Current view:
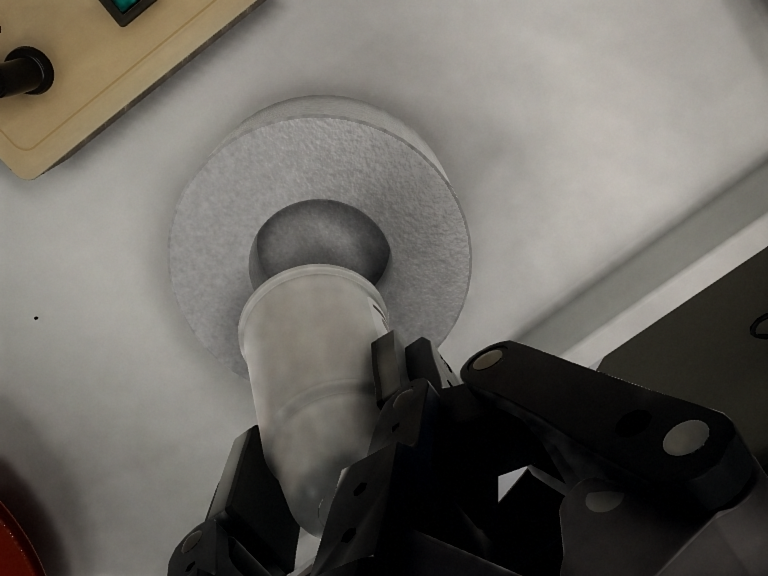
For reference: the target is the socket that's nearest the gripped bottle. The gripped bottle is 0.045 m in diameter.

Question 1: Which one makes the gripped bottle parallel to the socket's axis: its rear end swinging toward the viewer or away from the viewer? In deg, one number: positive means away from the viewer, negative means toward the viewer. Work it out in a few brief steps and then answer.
Leading end at (314, 328)
50 mm back along its center line: (338, 442)
If it were straight, that would be at (303, 423)
The difference has a component of 19.1 px away from the viewer
At about 3.53 px/mm, that's 19.1 / 3.53 = 5.4 mm
Its rear end leans asin(5.4 / 50) = 6° that way, so its leading end points toward the viewer
=> -6
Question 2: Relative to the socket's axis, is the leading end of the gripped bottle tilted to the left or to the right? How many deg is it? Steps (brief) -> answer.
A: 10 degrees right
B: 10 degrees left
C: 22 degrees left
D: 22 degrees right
Leading end at (314, 328)
50 mm back along its center line: (338, 442)
If it were straight, that would be at (303, 423)
The difference has a component of 37.7 px to the right
At about 4.2 px/mm, that's 37.7 / 4.2 = 9.0 mm
Its rear end leans asin(9.0 / 50) = 10° that way, so its leading end points to the left
=> B
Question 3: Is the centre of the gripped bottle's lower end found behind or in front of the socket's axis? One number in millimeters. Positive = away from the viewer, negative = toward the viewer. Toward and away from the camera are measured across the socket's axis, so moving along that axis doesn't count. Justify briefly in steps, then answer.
Leading end at (314, 328), socket at (321, 268)
Gap along the axis ≈ 22.1 mm
Pushed straight in, it lands at (317, 299)
Its miss has a component of 30.6 px away from the viewer
Scale that way ≈ 2.82 px/mm
Offset = 30.6 / 2.82 = 10.9 mm
=> 10.9
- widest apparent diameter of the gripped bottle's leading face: 150 px
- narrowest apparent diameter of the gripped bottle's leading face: 123 px
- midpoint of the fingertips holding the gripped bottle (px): (336, 405)
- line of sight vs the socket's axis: 22 degrees
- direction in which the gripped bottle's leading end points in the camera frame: [-0.20, -0.50, 0.84]
